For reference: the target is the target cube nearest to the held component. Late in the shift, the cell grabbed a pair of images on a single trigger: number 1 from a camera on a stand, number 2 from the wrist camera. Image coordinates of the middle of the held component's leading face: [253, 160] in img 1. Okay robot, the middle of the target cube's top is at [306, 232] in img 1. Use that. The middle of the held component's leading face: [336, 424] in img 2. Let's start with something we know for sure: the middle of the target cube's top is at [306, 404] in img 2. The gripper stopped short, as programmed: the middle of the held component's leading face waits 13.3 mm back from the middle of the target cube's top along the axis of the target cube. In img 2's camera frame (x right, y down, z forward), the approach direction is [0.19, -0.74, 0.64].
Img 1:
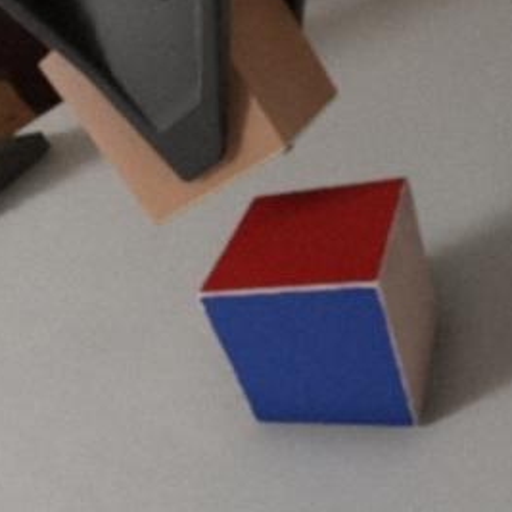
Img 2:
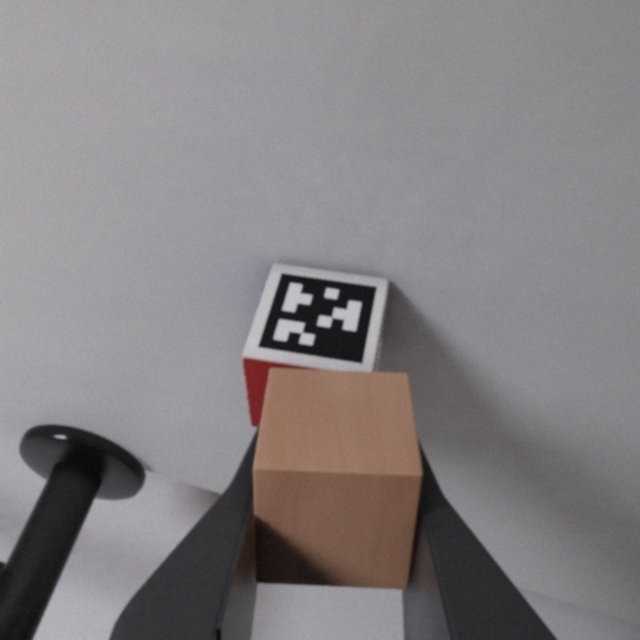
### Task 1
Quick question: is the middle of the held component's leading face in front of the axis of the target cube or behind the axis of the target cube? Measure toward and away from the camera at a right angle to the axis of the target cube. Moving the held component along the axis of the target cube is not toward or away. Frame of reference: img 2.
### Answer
in front
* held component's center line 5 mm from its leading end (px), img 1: [241, 142]
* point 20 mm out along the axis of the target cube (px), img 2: [292, 458]

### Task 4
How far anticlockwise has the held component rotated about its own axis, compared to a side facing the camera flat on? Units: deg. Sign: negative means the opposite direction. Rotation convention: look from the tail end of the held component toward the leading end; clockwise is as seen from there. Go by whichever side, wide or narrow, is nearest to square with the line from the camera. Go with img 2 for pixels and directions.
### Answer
-2

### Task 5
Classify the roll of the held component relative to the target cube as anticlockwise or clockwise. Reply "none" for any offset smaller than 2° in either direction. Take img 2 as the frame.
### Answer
none
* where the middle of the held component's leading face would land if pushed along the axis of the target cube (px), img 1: [270, 209]
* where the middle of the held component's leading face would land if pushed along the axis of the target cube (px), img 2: [343, 387]

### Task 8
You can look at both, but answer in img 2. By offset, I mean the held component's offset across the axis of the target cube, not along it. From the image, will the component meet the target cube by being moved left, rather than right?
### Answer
Yes

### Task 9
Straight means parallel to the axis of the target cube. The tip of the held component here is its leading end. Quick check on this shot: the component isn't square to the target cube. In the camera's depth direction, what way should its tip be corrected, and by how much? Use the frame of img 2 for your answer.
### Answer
Toward the camera, 21°
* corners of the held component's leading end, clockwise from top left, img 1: [157, 230], [225, 168], [344, 95], [293, 150]

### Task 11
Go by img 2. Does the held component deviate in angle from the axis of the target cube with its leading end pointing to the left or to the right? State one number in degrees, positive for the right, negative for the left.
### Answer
-6

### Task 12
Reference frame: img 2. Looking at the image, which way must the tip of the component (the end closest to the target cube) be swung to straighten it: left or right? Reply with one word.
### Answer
right
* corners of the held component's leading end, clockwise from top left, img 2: [269, 365], [408, 371], [396, 477], [270, 472]
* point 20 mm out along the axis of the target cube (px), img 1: [279, 152]

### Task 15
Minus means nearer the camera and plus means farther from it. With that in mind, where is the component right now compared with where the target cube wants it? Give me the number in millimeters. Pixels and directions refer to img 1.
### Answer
+16.1 mm

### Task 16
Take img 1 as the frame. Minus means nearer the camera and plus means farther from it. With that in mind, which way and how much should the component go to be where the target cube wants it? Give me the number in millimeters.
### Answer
-16.1 mm

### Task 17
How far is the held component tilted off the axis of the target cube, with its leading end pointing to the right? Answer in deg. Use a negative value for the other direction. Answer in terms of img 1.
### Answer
14

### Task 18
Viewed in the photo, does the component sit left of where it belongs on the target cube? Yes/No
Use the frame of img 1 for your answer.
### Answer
Yes

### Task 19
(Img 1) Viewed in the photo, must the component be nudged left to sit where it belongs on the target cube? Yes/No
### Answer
No
